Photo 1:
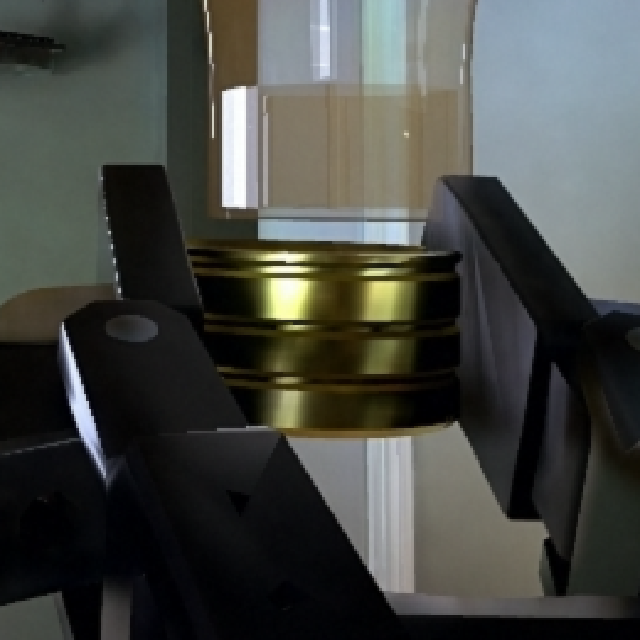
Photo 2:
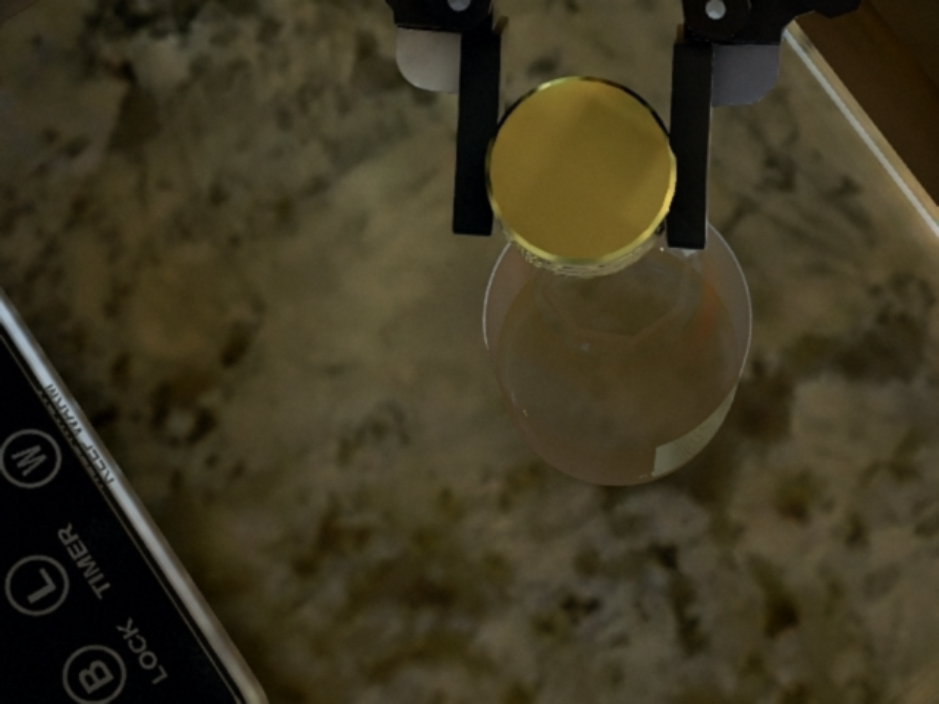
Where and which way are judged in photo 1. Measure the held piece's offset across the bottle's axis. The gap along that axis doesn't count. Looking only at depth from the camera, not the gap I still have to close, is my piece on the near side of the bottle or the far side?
It's on the near side.

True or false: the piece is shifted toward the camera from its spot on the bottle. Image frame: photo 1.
True

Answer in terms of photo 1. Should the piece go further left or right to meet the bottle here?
right

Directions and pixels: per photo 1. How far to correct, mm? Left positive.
-4 mm
